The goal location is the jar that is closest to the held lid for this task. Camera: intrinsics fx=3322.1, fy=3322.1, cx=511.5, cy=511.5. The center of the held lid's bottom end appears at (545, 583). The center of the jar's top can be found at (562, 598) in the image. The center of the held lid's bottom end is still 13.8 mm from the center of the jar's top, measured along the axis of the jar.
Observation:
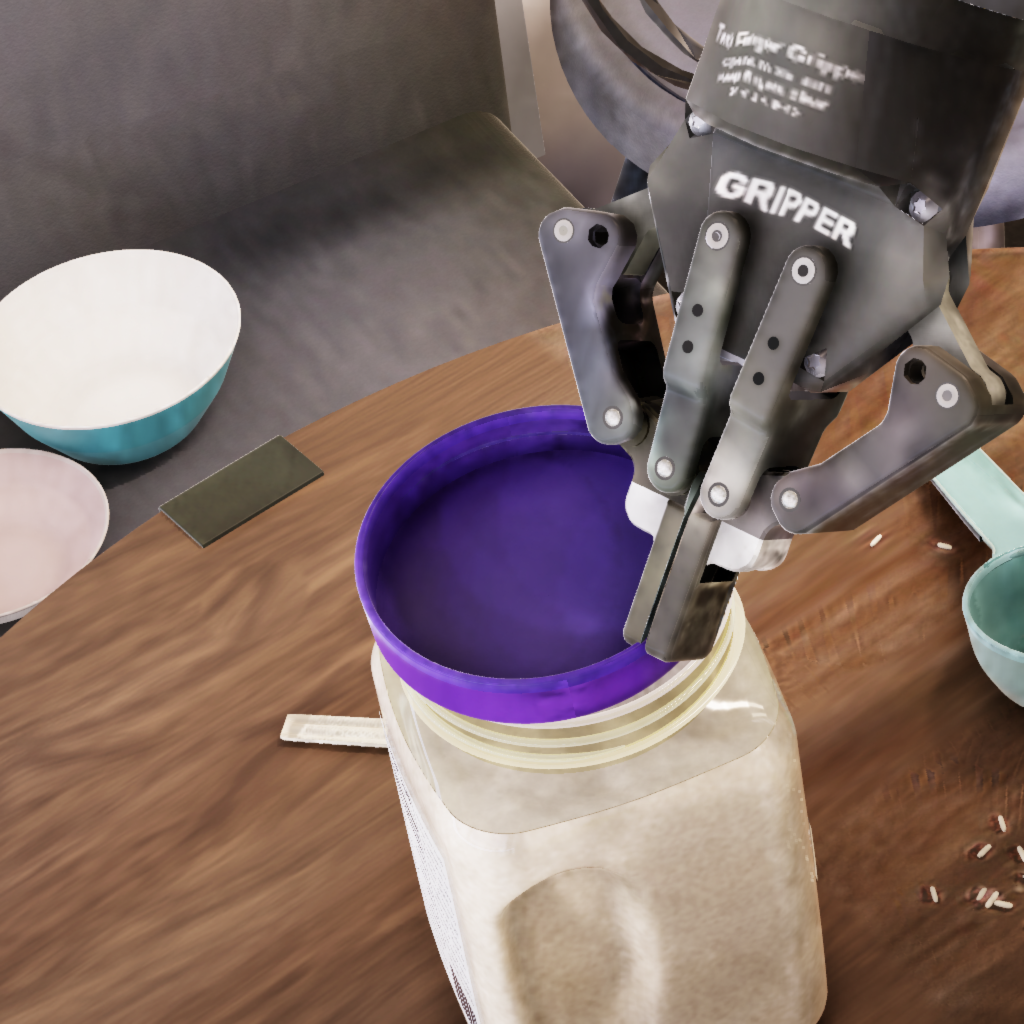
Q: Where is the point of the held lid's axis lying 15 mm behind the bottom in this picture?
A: (536, 544)

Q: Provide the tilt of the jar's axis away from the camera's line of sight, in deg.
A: 45.7°

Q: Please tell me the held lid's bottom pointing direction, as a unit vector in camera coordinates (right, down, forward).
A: [0.16, 0.67, 0.72]

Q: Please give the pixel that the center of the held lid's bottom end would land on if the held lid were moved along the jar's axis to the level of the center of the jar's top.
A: (552, 621)

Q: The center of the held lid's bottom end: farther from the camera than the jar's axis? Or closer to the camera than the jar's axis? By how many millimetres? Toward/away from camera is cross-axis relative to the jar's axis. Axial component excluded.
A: closer, 8 mm

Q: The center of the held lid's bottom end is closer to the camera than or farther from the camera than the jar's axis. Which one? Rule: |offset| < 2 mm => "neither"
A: closer

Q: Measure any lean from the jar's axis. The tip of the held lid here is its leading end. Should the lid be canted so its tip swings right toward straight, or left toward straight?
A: Left

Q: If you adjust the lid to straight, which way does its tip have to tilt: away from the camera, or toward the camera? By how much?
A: Toward the camera, 3.8 degrees

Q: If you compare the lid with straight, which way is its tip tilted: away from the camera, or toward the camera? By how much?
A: Away from the camera, 3.8 degrees
